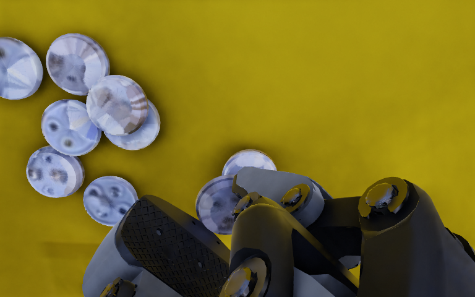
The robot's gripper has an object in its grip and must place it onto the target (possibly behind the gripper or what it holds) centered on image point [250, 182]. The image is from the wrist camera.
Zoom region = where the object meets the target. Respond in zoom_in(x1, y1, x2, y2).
zoom_in(150, 110, 310, 270)
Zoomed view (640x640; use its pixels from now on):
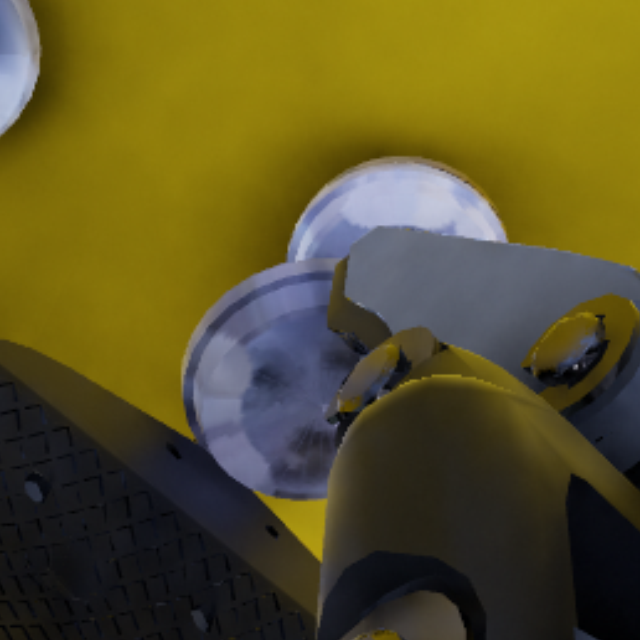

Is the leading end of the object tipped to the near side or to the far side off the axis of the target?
Near side

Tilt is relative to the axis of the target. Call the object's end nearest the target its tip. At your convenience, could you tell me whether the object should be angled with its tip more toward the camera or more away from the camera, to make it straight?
Away

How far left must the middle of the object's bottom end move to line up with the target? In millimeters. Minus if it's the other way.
-9

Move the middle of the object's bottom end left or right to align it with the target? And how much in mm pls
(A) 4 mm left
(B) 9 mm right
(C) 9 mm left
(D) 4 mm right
B

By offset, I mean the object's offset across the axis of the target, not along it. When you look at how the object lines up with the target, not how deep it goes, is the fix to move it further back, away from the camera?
No

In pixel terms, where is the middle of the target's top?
[400, 290]

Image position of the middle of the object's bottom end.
[310, 367]

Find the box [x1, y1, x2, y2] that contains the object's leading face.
[181, 255, 436, 470]

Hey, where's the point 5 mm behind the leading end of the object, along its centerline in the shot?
[318, 396]

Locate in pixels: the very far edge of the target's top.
[399, 384]

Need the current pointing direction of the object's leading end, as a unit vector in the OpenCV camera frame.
[-0.19, -0.44, 0.88]

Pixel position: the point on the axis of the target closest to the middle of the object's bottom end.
[405, 359]

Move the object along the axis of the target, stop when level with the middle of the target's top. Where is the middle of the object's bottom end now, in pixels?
[315, 298]

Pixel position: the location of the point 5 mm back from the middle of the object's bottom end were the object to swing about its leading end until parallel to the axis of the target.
[308, 391]
